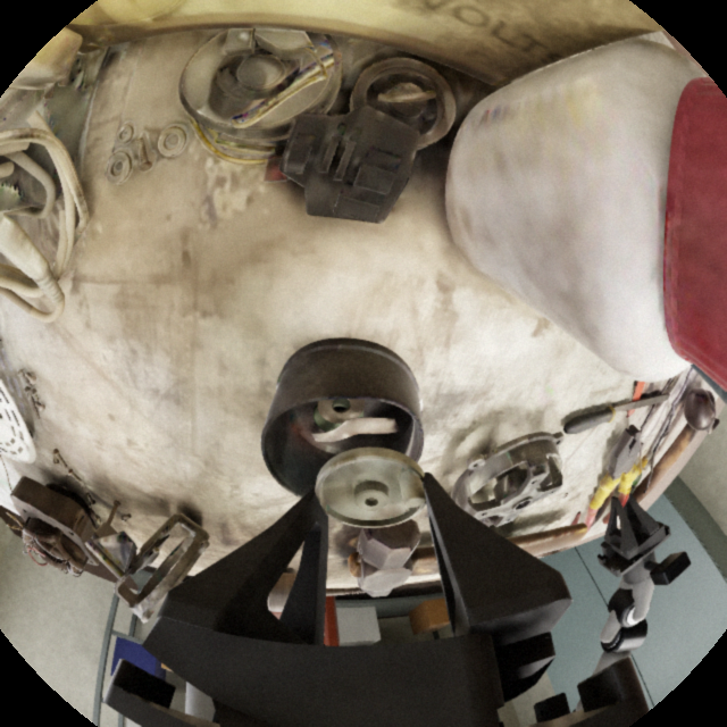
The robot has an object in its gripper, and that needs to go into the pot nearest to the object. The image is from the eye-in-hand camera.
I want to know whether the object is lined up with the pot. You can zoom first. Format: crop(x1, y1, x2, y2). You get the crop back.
crop(180, 340, 480, 640)
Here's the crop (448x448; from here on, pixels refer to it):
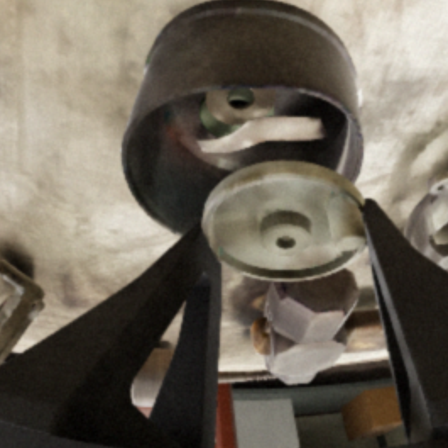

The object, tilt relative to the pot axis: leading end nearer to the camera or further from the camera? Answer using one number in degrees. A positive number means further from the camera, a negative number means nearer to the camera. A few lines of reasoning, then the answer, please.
Leading end at (285, 220)
10 mm back along its center line: (284, 249)
If it were straight, that would be at (291, 250)
The difference has a component of 1.8 px nearer to the camera
At about 2.13 px/mm, that's 1.8 / 2.13 = 0.8 mm
Its tail end leans asin(0.8 / 10) = 5° that way, so its leading end points further from the camera
=> +5

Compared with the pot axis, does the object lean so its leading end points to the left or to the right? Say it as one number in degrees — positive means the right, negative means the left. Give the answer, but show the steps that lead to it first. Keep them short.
Leading end at (285, 220)
10 mm back along its center line: (284, 249)
If it were straight, that would be at (291, 250)
The difference has a component of 6.7 px to the left
At about 3.98 px/mm, that's 6.7 / 3.98 = 1.7 mm
Its tail end leans asin(1.7 / 10) = 10° that way, so its leading end points to the right
=> +10

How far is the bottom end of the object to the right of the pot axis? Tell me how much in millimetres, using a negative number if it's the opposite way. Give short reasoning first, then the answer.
Leading end at (285, 220), pot at (243, 182)
Gap along the axis ≈ 16.1 mm
Pushed straight in, it lands at (276, 177)
Its miss has a component of 34.0 px to the right
Scale that way ≈ 3.44 px/mm
Offset = 34.0 / 3.44 = 9.9 mm
=> +9.9

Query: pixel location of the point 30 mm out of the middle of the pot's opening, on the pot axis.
(254, 268)

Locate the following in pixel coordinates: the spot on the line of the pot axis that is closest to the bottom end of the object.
(248, 225)
